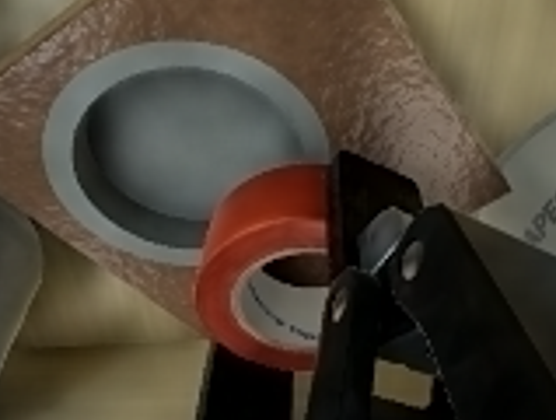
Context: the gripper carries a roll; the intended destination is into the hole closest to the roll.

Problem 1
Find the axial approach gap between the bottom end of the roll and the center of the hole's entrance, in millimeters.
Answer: 4.8 mm
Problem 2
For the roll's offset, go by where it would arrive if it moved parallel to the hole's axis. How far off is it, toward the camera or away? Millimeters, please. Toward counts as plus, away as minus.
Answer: -20.2 mm
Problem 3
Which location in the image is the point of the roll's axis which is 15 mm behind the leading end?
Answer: (310, 290)
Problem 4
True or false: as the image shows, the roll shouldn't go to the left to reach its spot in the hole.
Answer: False
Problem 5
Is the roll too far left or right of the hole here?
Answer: right
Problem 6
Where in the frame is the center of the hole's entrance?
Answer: (192, 168)
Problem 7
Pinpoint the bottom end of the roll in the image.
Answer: (311, 244)
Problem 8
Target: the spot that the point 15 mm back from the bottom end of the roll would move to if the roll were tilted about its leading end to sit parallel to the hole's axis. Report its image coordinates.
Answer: (314, 290)
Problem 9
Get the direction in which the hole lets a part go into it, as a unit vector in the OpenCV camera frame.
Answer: [-0.11, -0.53, 0.84]
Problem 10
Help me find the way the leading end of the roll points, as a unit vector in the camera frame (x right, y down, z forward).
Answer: [-0.03, -0.53, 0.85]
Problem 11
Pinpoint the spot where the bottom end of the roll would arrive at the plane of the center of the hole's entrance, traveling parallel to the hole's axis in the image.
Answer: (310, 231)
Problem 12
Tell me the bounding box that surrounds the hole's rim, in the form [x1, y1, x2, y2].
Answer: [71, 67, 304, 249]
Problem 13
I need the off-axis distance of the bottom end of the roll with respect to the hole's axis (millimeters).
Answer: 36.4 mm
